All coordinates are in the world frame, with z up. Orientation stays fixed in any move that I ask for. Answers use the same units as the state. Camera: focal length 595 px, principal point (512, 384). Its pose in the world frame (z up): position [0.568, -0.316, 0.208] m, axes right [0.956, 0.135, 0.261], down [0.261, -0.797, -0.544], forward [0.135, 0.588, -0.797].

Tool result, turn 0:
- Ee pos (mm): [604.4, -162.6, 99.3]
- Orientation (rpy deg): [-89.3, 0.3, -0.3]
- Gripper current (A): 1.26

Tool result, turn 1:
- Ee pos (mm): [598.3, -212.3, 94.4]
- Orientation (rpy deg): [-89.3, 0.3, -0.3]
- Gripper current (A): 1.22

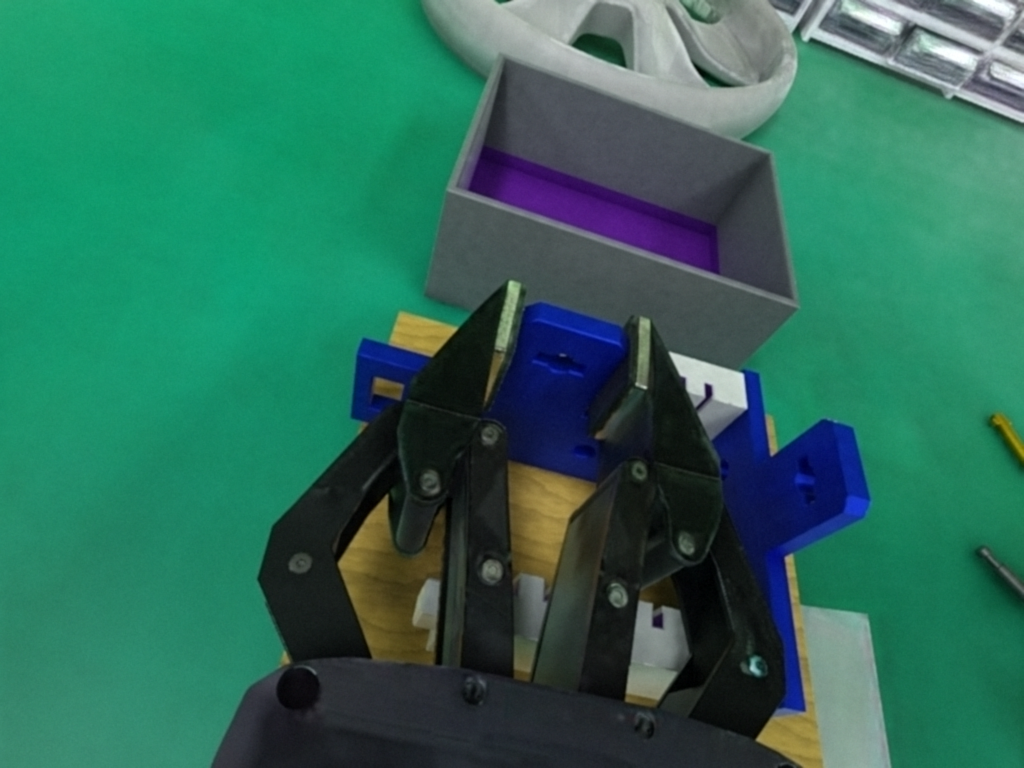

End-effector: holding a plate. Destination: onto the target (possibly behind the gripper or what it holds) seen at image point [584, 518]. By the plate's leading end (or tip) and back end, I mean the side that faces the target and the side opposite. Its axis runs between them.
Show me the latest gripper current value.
1.22 A
